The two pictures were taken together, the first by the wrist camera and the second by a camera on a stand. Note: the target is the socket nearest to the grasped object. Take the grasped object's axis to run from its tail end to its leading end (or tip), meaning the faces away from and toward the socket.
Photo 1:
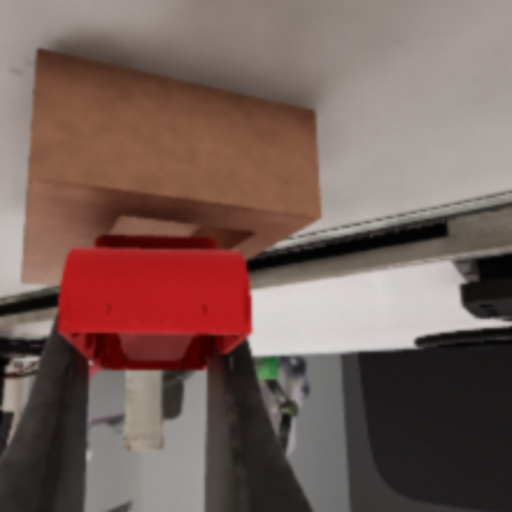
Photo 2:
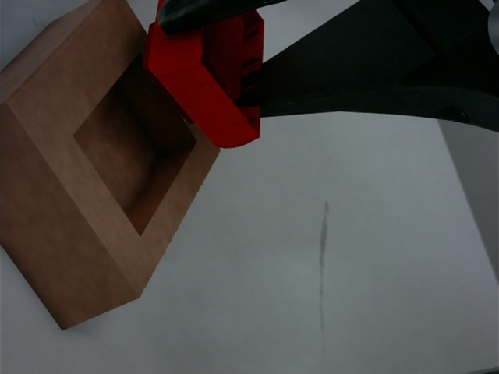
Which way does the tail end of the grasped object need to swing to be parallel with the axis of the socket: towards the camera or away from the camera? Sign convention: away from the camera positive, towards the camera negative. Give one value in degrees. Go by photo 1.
2.9
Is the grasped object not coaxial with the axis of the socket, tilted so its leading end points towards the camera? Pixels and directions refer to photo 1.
No
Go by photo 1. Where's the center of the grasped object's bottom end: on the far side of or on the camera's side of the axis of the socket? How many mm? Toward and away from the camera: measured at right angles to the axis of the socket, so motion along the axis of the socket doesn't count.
Camera's side, 27.5 mm
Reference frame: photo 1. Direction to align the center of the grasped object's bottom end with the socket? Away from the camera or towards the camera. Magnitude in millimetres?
Away, 27.5 mm
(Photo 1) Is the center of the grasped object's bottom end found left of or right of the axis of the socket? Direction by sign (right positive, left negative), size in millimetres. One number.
0.1
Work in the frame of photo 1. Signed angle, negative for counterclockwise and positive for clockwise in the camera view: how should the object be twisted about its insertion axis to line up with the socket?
15.5°
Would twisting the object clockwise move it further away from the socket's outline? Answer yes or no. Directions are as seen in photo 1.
No
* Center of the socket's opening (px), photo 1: (155, 258)
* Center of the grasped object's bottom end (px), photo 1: (155, 255)
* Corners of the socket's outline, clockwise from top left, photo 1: (120, 215), (257, 232), (176, 284), (82, 277)
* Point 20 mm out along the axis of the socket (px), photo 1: (154, 325)
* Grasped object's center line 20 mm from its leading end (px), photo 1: (155, 339)
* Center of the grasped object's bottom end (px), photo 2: (170, 74)
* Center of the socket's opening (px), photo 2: (140, 139)
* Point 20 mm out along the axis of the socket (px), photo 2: (195, 112)
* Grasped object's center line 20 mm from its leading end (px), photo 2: (223, 45)
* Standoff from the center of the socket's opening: 7.1 mm
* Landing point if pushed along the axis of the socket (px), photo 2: (152, 83)
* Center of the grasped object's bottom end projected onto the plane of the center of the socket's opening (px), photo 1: (156, 227)
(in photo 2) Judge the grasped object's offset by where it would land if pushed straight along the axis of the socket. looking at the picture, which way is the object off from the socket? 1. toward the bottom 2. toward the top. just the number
2
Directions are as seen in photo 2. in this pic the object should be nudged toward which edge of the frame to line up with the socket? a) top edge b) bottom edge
b
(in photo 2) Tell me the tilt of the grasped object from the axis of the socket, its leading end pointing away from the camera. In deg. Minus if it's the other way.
-2.5
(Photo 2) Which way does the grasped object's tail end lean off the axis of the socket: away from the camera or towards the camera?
Away
